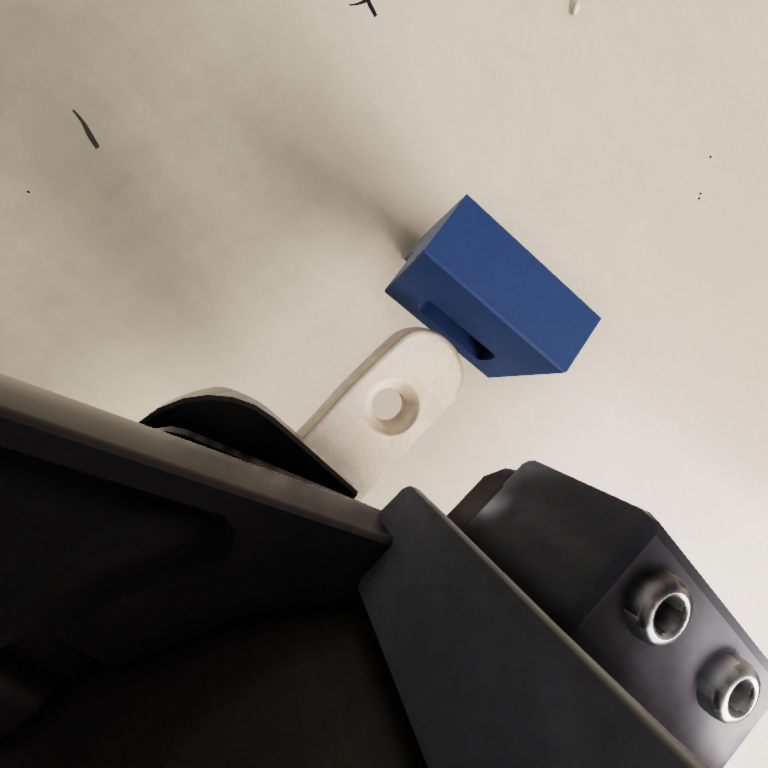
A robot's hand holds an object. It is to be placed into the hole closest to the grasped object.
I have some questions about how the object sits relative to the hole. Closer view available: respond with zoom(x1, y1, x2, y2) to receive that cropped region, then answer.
zoom(310, 230, 560, 480)
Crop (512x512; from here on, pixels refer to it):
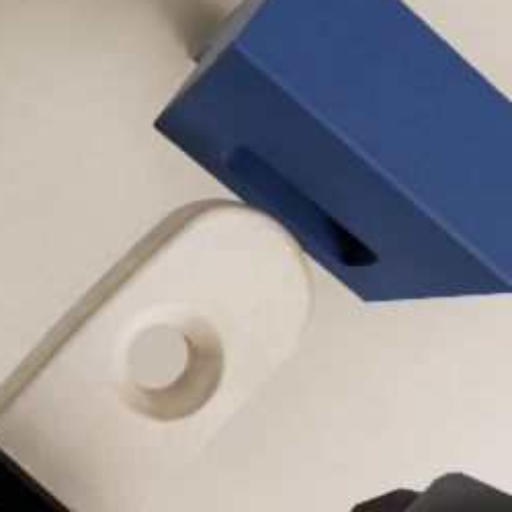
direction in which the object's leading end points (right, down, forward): [0.70, -0.70, 0.11]
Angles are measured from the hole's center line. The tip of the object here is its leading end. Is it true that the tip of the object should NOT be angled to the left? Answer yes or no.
no
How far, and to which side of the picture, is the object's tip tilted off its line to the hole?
8.8° to the right
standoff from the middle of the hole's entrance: 4.7 mm
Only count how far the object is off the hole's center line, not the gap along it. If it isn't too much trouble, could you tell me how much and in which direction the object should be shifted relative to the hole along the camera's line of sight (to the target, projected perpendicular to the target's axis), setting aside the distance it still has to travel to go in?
2.2 mm away from the camera
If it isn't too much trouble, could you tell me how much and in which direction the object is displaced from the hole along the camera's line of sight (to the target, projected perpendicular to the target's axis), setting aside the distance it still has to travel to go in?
2.2 mm toward the camera
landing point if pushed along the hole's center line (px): (301, 204)
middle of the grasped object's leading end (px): (281, 231)
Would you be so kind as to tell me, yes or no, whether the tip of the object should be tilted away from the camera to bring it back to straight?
Yes
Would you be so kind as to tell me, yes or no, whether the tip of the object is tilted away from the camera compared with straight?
No
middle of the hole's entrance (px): (298, 208)
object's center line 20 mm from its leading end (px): (175, 338)
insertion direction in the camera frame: [0.58, -0.80, 0.15]
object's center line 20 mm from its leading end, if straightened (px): (194, 353)
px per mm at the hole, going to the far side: 2.6
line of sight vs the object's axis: 73.2°
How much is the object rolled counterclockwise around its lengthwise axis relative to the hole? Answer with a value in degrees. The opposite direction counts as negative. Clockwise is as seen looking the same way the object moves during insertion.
-7.8
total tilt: 8.9°
